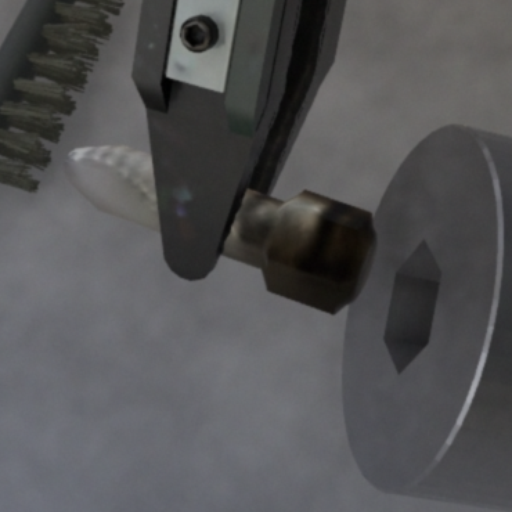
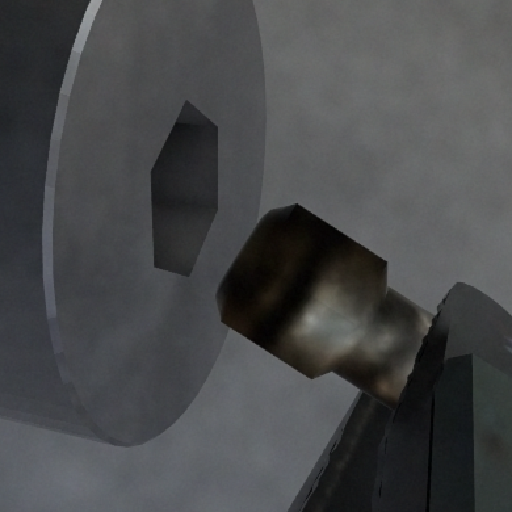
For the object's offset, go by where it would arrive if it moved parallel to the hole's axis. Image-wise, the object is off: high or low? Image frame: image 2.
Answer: Low

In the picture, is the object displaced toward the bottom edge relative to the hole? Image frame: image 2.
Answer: Yes

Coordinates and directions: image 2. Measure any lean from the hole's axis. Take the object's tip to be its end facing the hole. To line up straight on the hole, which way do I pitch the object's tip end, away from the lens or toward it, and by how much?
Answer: Away from the lens, 17°

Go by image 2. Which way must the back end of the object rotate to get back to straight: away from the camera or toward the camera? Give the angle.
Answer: Toward the camera, 17°

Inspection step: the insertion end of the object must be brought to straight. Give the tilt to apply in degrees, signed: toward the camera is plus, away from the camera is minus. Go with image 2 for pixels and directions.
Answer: -17°

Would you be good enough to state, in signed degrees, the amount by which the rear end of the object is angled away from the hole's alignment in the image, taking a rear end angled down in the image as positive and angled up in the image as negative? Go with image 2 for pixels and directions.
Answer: +25°

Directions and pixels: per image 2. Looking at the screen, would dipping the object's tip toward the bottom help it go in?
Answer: Yes

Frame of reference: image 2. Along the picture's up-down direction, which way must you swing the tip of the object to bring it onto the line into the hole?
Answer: Downward
